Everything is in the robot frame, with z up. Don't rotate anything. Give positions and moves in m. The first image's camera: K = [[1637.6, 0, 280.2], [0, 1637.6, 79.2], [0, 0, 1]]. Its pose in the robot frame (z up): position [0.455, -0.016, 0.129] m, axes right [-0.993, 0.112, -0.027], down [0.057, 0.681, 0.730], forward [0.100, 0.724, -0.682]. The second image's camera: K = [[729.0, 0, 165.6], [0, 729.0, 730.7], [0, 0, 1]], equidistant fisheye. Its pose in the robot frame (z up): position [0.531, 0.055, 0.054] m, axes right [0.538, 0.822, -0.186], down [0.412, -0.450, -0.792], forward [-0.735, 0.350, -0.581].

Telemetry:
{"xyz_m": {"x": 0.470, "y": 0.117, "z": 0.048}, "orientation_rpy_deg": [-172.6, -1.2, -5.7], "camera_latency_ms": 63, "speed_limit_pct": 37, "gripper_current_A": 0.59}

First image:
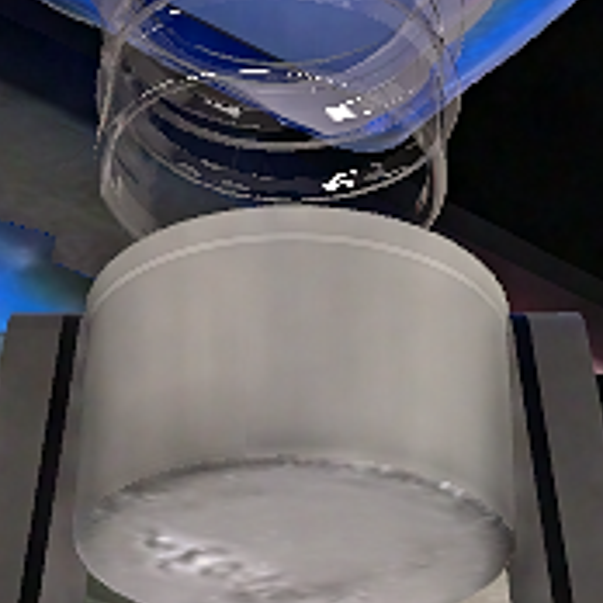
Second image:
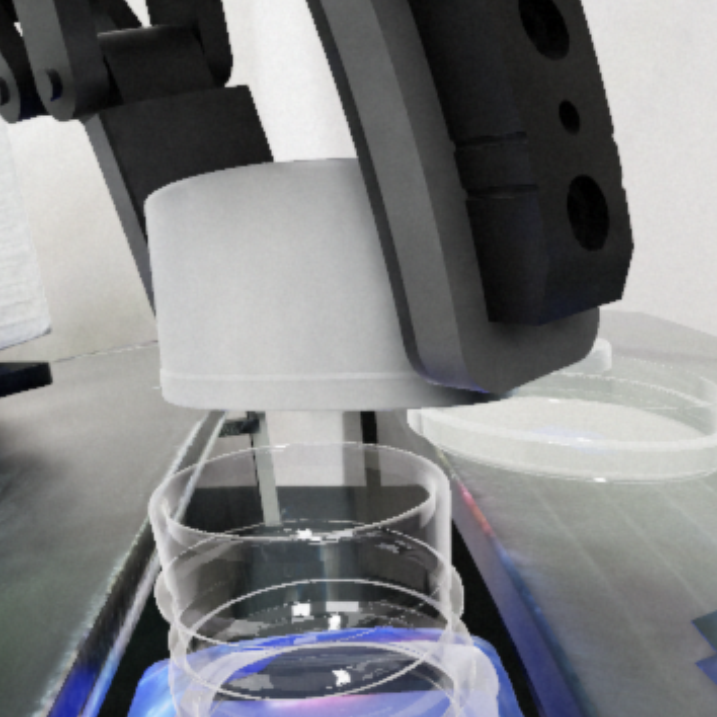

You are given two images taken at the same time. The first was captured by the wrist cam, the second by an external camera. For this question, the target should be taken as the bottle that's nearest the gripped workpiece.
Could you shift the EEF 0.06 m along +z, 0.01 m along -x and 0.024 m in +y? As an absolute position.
{"x": 0.460, "y": 0.141, "z": 0.108}
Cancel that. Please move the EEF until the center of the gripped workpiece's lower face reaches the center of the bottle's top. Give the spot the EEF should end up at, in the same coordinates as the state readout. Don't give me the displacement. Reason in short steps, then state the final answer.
Now at {"x": 0.470, "y": 0.117, "z": 0.048}
Move by {"x": 0.002, "y": -0.010, "z": -0.009}
x: 0.470 + 0.002 = 0.472
y: 0.117 - 0.010 = 0.107
z: 0.048 - 0.009 = 0.039
Final answer: {"x": 0.472, "y": 0.107, "z": 0.039}
